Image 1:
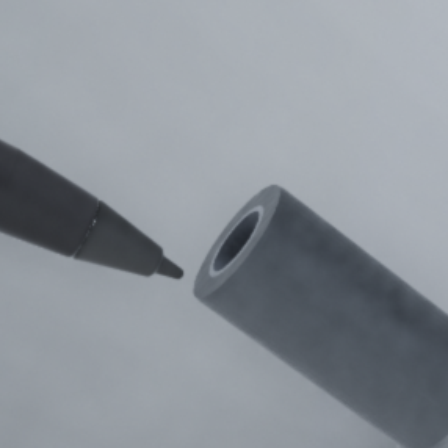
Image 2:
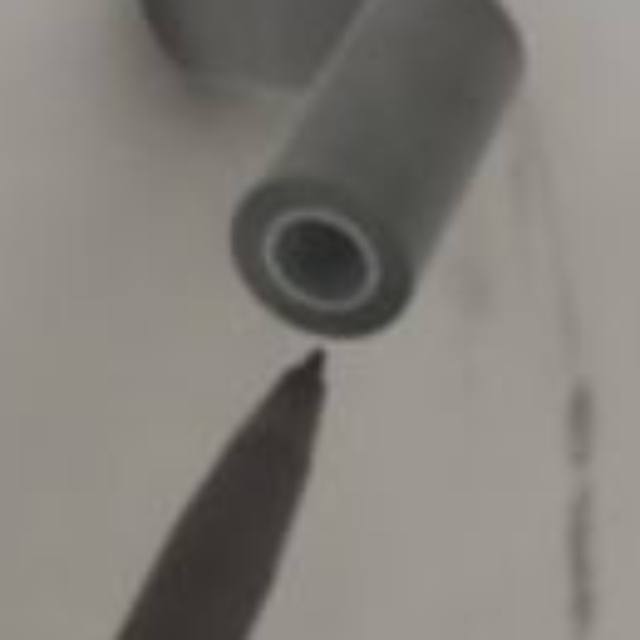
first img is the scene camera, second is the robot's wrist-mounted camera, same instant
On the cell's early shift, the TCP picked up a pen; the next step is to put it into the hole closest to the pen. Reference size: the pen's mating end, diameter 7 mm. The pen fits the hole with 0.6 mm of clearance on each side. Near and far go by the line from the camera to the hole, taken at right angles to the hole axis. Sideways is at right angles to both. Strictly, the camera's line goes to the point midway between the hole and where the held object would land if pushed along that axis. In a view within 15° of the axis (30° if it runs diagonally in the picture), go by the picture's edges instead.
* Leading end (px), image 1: (183, 276)
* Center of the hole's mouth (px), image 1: (236, 241)
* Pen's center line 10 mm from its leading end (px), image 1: (101, 236)
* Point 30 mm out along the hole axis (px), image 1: (12, 74)
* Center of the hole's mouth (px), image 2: (320, 261)
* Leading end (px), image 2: (321, 349)
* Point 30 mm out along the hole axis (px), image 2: (177, 509)
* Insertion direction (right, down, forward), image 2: [0.33, -0.71, 0.62]
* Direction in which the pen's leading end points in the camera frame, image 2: [0.35, -0.81, 0.48]
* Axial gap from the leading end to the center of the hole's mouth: 3 mm
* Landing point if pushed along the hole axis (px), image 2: (332, 328)
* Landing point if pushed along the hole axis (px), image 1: (203, 290)
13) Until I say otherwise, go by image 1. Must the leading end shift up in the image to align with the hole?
Yes
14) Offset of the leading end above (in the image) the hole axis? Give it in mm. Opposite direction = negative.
-7
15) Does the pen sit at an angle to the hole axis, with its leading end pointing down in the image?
No
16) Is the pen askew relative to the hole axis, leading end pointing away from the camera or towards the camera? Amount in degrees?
Towards, 1°
